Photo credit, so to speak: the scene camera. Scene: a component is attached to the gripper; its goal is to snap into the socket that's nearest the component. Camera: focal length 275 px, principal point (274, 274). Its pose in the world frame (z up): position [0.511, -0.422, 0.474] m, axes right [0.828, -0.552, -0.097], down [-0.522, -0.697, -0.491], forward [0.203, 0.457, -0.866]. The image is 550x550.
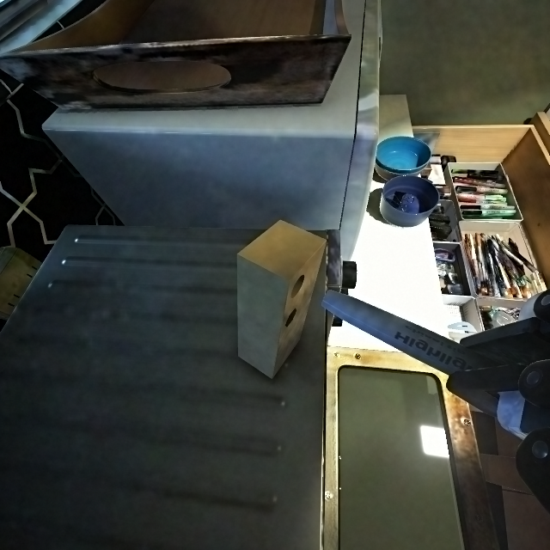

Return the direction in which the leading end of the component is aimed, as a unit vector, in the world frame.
[-0.40, 0.91, -0.04]
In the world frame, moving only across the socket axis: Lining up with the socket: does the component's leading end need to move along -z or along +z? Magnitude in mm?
1.1 mm -z
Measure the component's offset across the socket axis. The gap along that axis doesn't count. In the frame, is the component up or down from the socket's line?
It's up from the line in the frame.
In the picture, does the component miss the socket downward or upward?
It misses upward in the picture.
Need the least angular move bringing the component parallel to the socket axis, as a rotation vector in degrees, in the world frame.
[2, 1, -1]
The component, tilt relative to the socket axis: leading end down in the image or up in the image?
down
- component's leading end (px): (325, 297)
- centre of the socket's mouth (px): (297, 286)
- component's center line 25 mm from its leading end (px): (373, 320)
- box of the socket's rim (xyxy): [290, 274, 304, 298]
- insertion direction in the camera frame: [-0.83, -0.43, 0.34]
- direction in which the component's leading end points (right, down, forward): [-0.83, -0.41, 0.37]
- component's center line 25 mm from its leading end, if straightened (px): (372, 322)
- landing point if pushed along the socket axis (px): (298, 283)
